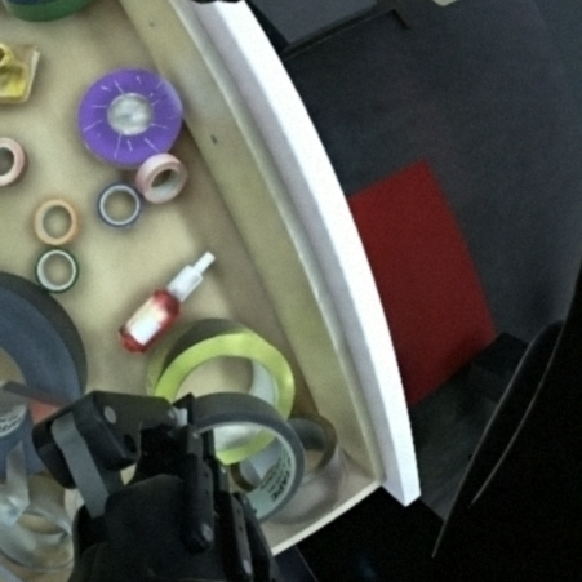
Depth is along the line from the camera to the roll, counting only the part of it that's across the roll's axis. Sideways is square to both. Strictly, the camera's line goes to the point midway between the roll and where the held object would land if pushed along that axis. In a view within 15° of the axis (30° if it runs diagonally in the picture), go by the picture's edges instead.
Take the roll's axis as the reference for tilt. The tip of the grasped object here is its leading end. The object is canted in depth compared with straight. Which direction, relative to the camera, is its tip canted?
Away from the camera
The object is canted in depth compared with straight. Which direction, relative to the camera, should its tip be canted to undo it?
Toward the camera
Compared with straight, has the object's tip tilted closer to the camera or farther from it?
Farther from the camera.
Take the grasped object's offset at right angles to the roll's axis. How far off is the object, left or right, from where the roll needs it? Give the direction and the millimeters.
19.9 mm left
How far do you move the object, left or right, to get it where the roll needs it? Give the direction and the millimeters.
19.9 mm right
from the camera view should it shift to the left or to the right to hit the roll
to the right
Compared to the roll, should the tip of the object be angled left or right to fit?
Left.
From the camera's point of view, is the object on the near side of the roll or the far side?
The far side.
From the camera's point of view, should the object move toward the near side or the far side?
Toward the near side.
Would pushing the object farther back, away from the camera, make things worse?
Yes
